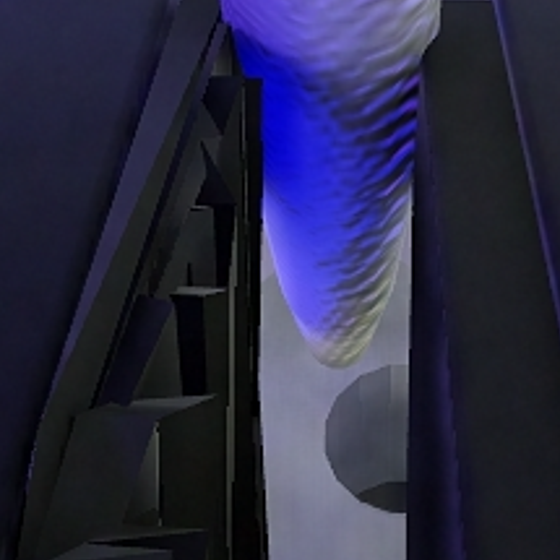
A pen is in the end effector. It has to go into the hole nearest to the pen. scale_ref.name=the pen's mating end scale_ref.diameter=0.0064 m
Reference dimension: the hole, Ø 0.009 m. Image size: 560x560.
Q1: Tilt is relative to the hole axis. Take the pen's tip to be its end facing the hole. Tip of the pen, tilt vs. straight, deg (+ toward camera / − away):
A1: -7°
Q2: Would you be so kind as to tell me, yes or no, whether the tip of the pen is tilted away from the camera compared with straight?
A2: Yes
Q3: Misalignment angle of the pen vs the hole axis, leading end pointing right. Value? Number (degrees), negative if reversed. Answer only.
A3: -1
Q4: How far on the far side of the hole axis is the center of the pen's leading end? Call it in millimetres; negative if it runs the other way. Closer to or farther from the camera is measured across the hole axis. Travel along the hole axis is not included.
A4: 3.7
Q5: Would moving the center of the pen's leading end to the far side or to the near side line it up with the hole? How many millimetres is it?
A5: 3.7 mm to the near side
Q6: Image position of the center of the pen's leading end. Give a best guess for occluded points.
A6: (338, 344)
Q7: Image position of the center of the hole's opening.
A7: (406, 437)
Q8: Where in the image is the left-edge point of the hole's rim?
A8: (322, 437)
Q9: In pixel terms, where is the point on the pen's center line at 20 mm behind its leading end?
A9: (336, 183)
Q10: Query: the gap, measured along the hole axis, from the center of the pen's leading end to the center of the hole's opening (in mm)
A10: 3.8
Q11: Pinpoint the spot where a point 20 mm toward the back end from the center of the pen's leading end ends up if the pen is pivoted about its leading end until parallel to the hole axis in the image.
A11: (331, 134)
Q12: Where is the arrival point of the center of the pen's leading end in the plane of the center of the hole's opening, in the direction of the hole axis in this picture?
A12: (339, 376)
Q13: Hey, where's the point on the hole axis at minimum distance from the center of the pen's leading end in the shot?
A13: (407, 406)
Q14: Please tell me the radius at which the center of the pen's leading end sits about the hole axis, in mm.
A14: 5.3
